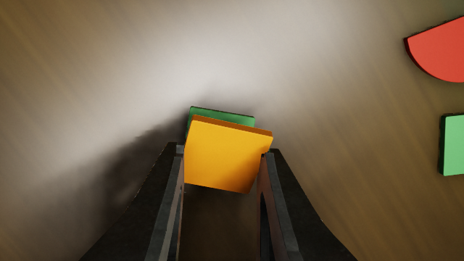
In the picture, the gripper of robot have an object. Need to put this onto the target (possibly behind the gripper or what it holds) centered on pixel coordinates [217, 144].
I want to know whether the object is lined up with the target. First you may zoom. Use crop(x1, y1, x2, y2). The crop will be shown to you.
crop(110, 81, 290, 261)
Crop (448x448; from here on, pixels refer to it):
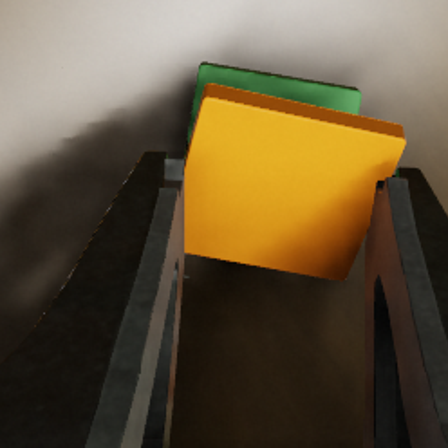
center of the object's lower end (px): (279, 180)
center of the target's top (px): (267, 157)
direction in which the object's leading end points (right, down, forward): [-0.03, -0.60, 0.80]
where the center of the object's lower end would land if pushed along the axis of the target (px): (268, 138)
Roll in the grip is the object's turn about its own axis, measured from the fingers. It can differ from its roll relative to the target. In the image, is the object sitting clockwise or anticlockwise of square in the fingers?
clockwise
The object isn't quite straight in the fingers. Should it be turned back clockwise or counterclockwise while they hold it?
It should be turned back counterclockwise, 12 degrees.
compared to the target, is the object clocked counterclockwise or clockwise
clockwise
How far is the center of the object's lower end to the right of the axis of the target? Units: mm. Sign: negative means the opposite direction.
0.2
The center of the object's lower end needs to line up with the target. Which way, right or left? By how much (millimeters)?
0.2 mm left
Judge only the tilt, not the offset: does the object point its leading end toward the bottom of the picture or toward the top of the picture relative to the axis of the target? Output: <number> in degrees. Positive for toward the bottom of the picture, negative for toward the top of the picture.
-24
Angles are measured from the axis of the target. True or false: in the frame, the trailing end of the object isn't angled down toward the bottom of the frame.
False
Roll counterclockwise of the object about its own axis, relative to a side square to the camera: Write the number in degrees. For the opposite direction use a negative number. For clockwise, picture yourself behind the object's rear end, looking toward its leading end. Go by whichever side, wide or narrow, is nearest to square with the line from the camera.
-16
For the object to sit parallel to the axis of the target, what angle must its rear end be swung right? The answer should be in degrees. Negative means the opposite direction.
3
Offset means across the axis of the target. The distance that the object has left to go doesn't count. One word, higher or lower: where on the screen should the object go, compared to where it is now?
lower
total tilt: 24 degrees
